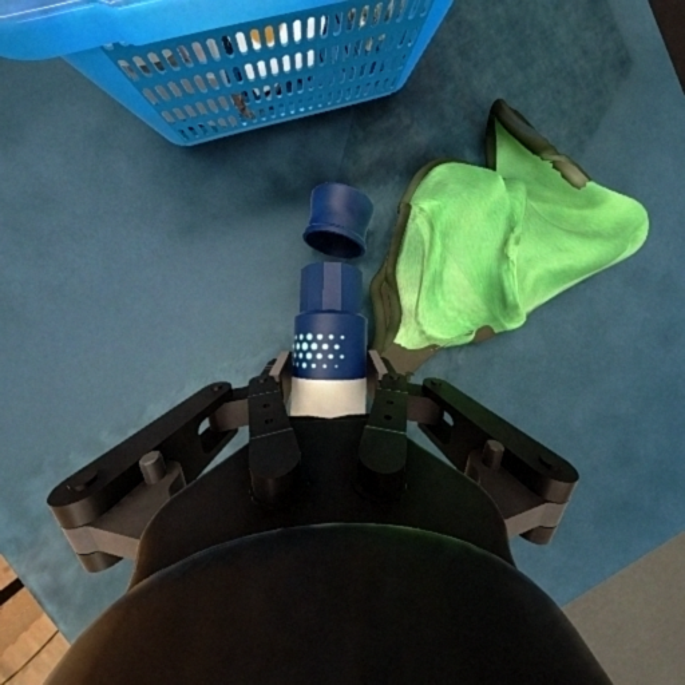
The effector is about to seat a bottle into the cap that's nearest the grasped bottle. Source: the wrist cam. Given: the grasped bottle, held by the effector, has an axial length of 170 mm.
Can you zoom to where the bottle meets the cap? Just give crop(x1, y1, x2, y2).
crop(150, 60, 490, 400)
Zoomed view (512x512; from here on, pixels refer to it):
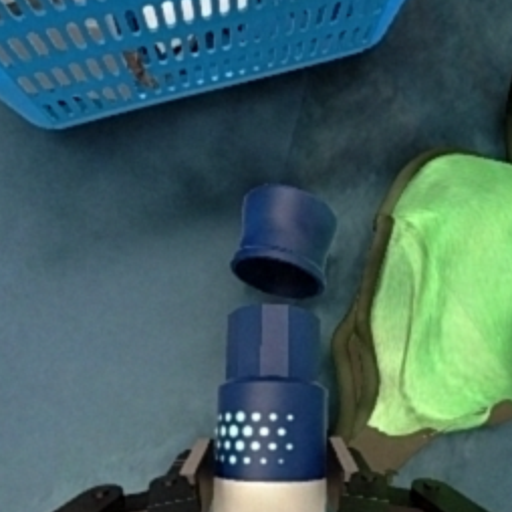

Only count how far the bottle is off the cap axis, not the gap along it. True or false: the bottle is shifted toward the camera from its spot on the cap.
True

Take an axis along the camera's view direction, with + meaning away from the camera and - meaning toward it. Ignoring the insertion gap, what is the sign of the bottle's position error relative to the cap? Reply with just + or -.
-

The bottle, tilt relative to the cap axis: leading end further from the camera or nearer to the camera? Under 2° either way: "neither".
further

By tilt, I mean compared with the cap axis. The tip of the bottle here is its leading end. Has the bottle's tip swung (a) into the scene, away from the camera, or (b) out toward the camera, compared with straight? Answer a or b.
a

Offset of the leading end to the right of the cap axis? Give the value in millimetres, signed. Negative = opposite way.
2.4

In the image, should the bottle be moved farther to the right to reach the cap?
No

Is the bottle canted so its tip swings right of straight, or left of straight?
Left
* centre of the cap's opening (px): (277, 280)
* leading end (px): (273, 321)
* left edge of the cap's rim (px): (234, 268)
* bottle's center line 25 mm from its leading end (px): (272, 376)
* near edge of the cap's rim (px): (281, 261)
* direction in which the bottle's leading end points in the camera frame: [0.02, -1.00, 0.04]
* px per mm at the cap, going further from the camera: 0.8
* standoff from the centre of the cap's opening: 24.8 mm
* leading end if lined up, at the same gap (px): (266, 329)
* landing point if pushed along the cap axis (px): (285, 266)
